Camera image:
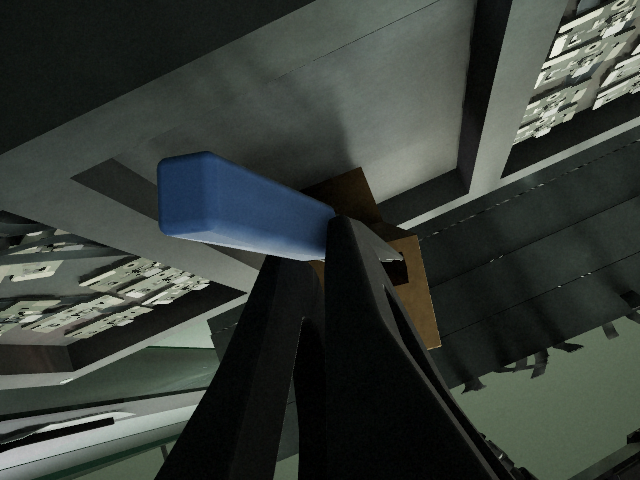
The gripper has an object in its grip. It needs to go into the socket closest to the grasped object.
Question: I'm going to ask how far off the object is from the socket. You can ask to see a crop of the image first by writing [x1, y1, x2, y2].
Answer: [340, 200, 470, 330]
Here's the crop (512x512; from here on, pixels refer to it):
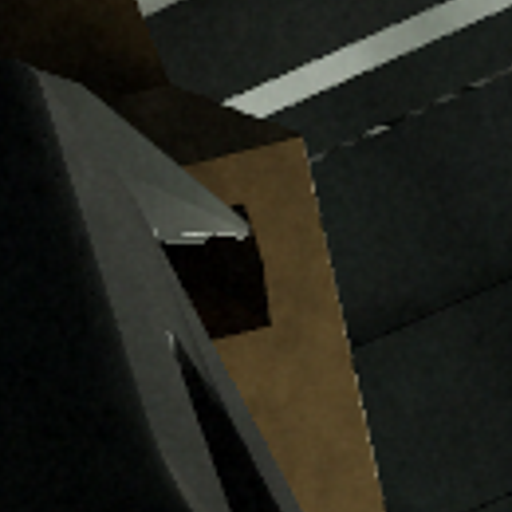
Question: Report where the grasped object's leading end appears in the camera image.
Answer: (224, 231)
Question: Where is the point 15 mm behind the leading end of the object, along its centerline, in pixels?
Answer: (173, 215)
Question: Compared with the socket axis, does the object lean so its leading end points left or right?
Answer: right
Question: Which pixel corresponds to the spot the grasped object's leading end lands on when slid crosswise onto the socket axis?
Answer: (205, 294)
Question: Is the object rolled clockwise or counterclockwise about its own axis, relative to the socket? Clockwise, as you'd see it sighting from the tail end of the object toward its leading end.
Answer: clockwise
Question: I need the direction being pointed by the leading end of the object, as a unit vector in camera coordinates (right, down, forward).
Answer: [0.35, 0.10, 0.93]
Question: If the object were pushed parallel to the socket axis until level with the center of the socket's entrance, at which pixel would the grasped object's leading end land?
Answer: (207, 221)
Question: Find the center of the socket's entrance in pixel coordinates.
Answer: (188, 282)
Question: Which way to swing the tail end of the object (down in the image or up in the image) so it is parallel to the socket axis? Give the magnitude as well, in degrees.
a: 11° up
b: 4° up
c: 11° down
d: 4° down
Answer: c
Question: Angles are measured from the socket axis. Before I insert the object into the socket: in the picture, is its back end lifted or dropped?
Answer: Lifted
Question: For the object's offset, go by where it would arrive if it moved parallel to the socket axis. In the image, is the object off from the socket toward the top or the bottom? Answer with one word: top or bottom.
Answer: top
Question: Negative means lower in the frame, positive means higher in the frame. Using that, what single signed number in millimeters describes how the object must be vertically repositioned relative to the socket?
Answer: -4.6 mm
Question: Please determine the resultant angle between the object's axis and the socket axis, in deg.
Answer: 28
